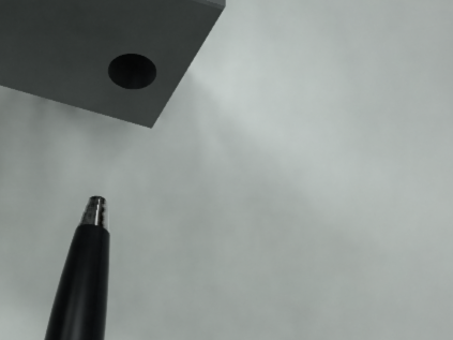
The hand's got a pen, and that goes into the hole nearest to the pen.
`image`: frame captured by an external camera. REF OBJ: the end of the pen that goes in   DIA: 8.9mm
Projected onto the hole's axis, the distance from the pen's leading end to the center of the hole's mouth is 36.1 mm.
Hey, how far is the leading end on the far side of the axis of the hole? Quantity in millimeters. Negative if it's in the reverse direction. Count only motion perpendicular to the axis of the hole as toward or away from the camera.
-4.1

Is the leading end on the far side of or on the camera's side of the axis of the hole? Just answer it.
camera's side

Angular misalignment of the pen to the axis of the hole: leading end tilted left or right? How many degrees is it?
right, 1°

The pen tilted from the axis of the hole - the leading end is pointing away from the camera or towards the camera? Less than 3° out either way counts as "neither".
neither

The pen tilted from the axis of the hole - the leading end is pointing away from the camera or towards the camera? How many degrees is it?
away, 1°

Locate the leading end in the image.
(98, 199)

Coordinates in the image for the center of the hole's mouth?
(132, 72)

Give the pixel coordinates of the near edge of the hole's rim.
(135, 53)

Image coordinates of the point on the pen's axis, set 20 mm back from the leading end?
(79, 307)

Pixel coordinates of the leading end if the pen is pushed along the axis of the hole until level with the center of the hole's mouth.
(120, 56)

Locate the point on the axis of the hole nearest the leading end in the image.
(112, 214)

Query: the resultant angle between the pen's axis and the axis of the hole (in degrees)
2°
